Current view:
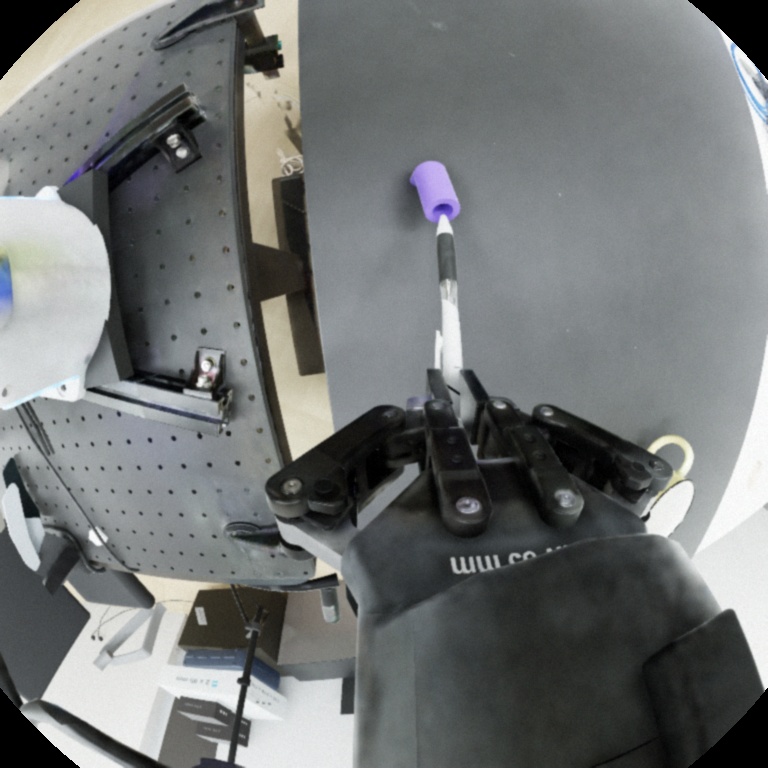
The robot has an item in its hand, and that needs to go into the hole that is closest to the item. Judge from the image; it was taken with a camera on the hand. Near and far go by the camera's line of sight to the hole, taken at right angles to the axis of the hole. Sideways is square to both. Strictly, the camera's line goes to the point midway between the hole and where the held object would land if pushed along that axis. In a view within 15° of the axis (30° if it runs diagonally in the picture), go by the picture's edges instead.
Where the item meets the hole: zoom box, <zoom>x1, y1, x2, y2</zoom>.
<zoom>400, 180, 500, 280</zoom>
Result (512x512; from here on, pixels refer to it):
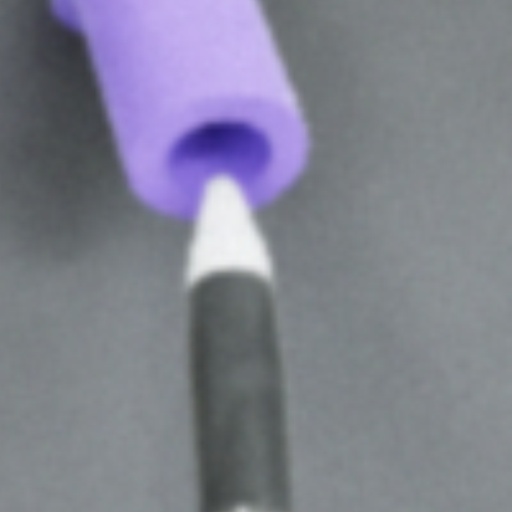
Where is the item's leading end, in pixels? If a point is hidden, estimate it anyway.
(221, 185)
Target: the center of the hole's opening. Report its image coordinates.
(218, 158)
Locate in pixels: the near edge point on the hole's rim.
(207, 123)
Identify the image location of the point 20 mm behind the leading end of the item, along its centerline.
(232, 303)
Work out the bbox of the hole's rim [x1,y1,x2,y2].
[164, 120, 272, 195]
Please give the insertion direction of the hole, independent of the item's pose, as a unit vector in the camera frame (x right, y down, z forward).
[-0.13, -0.95, 0.27]
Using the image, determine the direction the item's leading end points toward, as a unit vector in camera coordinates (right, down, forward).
[0.03, -0.97, 0.25]
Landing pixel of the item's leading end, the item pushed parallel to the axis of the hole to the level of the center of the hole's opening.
(217, 172)
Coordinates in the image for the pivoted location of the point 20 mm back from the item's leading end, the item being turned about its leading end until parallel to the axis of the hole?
(258, 301)
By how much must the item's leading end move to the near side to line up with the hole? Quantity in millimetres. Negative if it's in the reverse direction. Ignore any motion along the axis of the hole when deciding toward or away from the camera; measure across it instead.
2
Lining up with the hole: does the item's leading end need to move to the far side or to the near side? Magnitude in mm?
2 mm to the near side
